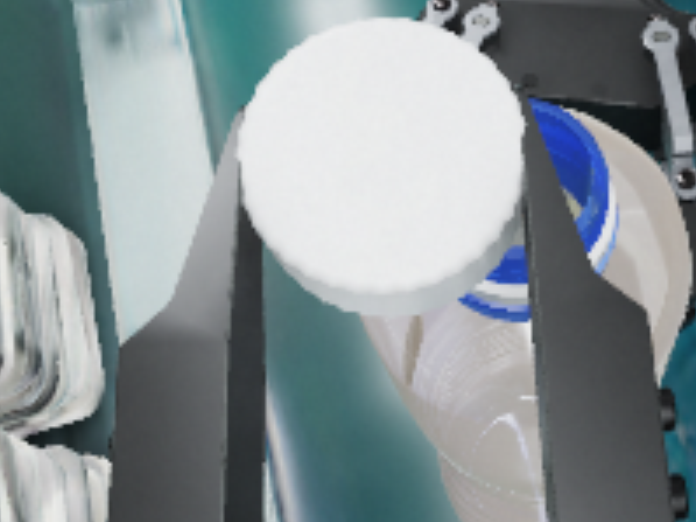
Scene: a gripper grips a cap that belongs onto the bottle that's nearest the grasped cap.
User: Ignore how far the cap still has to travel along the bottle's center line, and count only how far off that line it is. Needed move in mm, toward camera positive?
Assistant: -13.0 mm
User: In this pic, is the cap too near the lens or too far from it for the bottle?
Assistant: Too near
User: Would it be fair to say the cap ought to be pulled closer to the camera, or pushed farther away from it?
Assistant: pushed
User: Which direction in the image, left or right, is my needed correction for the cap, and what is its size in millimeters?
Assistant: Right, 18.5 mm
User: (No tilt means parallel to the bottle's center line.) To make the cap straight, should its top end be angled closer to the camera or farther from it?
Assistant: It should be angled farther from the camera.
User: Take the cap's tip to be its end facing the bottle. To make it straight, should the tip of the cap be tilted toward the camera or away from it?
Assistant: The tip should be tilted 9° toward the camera.
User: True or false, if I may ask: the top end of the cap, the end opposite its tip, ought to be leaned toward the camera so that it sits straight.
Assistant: False
